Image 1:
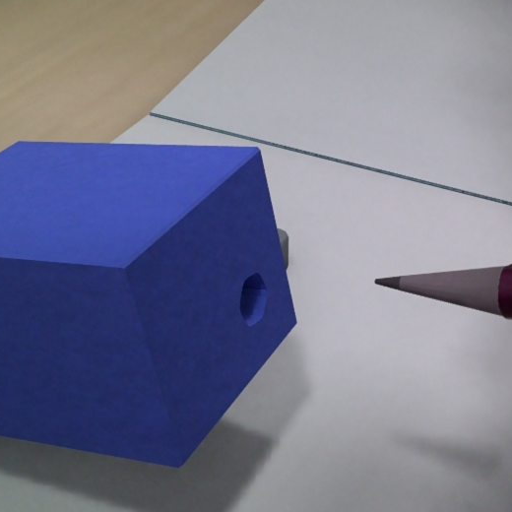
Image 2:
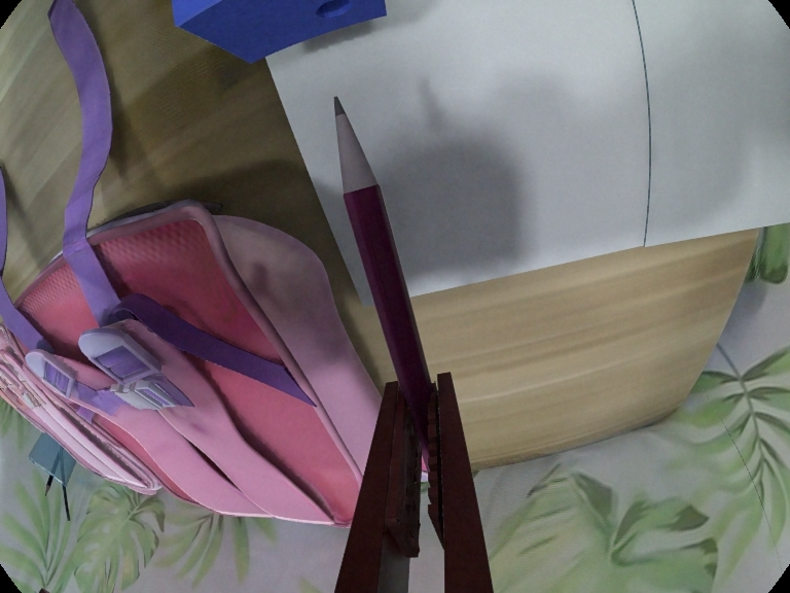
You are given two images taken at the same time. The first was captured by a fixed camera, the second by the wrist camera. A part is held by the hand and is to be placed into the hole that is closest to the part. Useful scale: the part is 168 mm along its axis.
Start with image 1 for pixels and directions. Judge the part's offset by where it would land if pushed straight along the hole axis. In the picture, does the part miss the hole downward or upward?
It misses upward in the picture.
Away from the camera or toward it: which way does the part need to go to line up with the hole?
away
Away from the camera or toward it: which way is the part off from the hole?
toward
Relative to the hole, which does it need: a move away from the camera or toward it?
away
